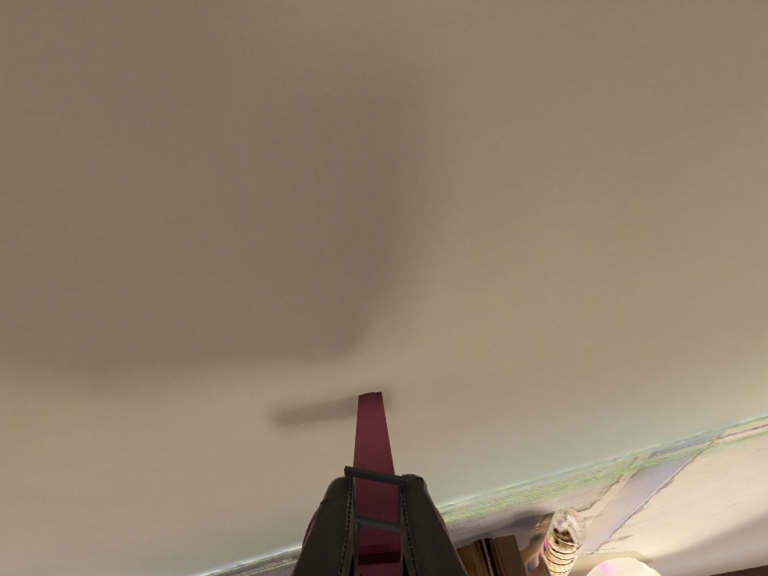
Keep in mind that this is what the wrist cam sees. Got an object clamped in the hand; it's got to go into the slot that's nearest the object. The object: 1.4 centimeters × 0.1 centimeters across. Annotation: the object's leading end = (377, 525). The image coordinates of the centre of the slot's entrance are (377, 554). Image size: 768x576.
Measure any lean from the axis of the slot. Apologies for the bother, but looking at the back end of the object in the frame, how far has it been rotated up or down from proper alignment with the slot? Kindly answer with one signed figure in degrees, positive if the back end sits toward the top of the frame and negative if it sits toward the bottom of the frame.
+18°
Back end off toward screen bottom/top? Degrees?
Toward screen top, 18°
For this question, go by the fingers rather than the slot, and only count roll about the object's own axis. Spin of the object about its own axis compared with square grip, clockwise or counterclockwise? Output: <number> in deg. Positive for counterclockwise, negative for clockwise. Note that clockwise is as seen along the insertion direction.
-14
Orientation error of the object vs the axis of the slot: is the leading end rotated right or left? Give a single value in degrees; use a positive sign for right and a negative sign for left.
1
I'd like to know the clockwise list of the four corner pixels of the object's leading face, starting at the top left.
(349, 517), (406, 529), (405, 533), (348, 521)
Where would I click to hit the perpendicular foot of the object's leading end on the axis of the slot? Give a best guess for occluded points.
(376, 534)
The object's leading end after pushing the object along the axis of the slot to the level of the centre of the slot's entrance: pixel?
(377, 546)
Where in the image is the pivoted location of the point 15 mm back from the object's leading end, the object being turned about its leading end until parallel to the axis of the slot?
(376, 507)
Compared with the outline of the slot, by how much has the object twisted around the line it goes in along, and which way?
Clockwise, 16°.
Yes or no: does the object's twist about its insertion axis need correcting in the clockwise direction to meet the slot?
No
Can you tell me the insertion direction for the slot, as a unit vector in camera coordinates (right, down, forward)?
[-0.01, 0.69, 0.72]
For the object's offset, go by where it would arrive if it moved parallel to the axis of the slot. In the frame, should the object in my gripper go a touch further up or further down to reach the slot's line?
down
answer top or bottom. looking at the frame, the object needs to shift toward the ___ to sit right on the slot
bottom
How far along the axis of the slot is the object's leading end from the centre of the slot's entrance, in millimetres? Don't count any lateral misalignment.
Hard to tell when looking along the axis: roughly 15 to 30 mm. A side view would settle it.
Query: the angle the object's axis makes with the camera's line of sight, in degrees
31°
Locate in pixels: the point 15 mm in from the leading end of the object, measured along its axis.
(375, 485)
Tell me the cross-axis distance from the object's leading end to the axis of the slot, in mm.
1.9 mm
